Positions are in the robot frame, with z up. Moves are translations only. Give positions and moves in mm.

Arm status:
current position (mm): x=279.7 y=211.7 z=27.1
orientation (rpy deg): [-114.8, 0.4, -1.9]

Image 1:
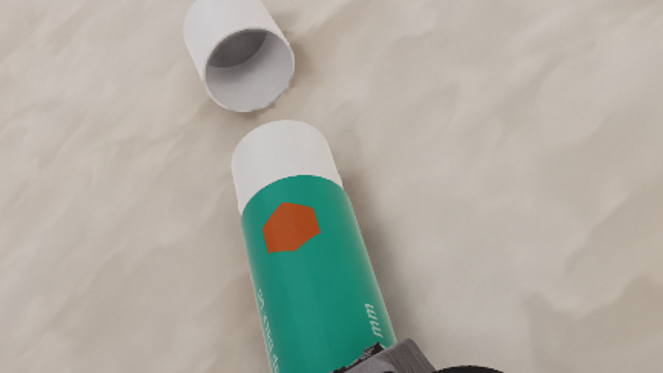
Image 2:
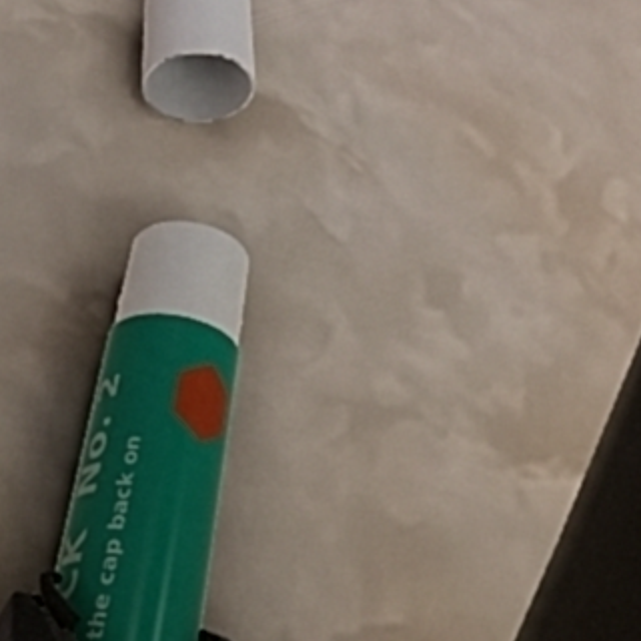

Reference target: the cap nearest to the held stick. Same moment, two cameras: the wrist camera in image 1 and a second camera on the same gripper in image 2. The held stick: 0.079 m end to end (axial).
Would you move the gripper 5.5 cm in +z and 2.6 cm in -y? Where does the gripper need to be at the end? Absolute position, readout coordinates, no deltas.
x=279.7 y=185.7 z=82.1
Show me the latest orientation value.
[-114.8, 0.4, -1.9]
